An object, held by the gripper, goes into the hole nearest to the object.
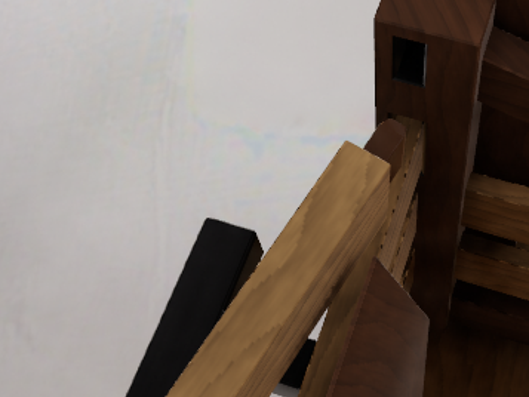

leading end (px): (397, 135)
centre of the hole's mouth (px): (409, 62)
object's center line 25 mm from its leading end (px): (322, 245)
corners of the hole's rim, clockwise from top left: (394, 38), (425, 45), (422, 86), (393, 78)
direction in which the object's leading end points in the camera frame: [0.55, -0.73, 0.42]
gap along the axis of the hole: 16.5 mm
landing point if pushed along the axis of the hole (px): (423, 60)
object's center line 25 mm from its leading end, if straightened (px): (354, 259)
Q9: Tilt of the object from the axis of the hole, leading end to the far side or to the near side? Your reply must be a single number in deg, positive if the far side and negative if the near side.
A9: -2
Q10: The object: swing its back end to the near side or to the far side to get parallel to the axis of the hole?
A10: near side
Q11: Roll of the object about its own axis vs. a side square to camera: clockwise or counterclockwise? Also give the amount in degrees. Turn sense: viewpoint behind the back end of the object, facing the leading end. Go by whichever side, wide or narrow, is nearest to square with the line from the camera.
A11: counterclockwise, 13°
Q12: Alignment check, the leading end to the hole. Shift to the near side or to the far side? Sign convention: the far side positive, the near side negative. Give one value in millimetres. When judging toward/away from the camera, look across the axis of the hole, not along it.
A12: 2.3
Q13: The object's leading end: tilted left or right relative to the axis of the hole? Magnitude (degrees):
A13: right, 14°
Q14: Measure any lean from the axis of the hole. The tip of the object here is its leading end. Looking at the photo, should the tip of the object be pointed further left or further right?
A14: It should be pointed further left.
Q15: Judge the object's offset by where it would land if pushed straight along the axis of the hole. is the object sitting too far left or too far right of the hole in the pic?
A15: too far right
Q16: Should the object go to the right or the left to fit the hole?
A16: It should go to the left.
